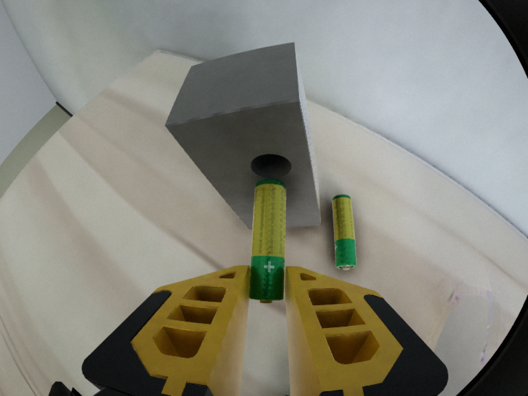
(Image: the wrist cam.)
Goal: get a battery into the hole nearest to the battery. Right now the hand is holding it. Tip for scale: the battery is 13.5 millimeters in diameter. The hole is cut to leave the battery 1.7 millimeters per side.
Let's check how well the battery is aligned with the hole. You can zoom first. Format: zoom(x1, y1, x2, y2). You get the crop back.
zoom(170, 90, 380, 300)
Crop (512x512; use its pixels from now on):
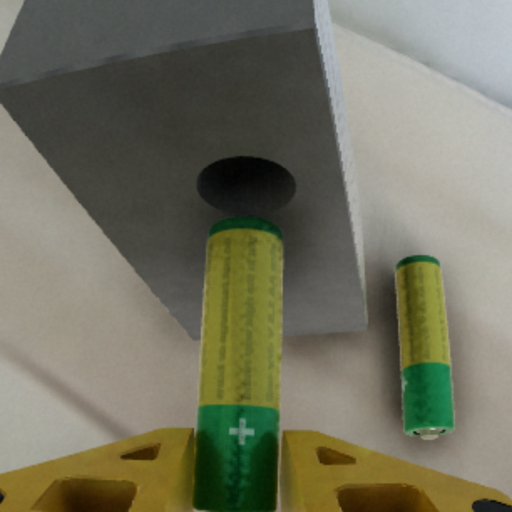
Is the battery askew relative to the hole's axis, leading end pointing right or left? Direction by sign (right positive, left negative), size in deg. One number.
0
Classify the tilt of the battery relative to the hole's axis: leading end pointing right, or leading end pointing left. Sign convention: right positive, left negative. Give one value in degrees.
0
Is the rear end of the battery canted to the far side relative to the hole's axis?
Yes
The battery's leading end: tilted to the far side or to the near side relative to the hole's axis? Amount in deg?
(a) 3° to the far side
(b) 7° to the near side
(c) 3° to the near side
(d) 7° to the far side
b
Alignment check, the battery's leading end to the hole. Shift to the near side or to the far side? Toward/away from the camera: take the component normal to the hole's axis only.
Near side
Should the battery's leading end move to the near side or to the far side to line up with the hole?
Near side
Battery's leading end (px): [245, 228]
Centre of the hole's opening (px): [246, 187]
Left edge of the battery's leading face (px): [207, 227]
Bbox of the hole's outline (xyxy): [196, 156, 296, 214]
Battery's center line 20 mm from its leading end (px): [241, 337]
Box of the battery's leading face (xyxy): [207, 211, 283, 243]
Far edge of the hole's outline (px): [245, 214]
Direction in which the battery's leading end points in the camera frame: [0.04, -0.93, 0.36]
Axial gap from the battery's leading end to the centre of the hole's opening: 2.3 mm
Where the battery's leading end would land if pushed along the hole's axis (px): [246, 217]
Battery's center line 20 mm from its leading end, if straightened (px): [241, 332]
